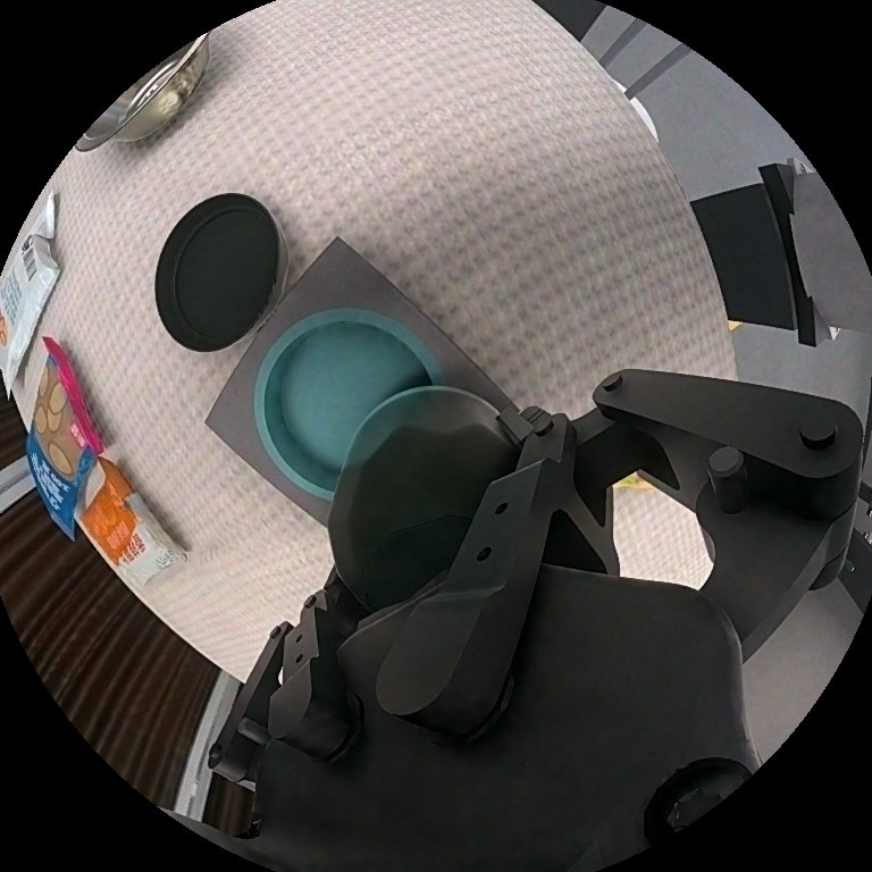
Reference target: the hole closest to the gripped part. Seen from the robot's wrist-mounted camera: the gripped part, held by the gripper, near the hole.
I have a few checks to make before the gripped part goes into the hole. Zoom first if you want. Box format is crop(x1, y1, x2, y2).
crop(170, 190, 620, 640)
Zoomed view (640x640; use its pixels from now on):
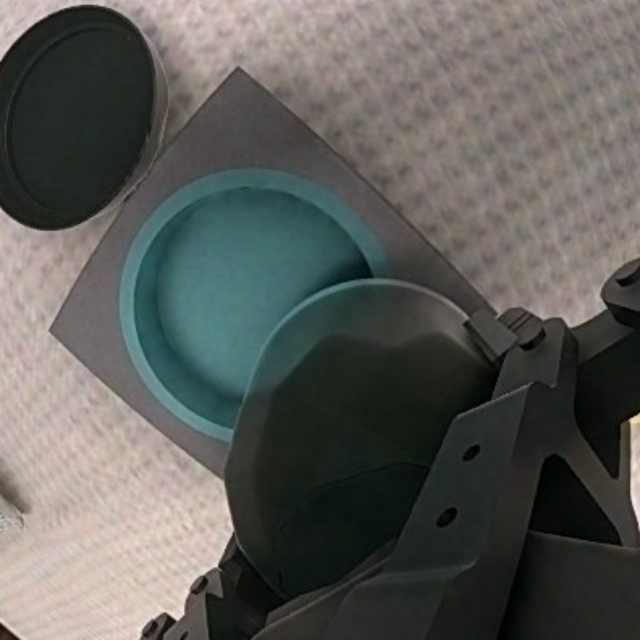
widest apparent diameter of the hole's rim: 253 px
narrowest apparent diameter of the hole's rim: 239 px
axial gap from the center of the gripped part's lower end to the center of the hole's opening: 4 mm
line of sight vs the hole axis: 21°
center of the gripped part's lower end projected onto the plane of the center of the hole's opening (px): (375, 396)
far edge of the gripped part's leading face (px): (346, 496)
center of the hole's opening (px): (250, 319)
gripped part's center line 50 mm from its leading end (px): (389, 510)
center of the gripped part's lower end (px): (376, 401)
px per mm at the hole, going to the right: 3.3
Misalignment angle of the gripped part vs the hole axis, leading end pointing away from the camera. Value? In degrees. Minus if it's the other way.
-1
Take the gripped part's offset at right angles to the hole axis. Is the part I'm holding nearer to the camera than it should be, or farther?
It's farther than it should be.
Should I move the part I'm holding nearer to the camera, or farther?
I should move it nearer.
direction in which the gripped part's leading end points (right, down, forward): [-0.06, -0.36, 0.93]
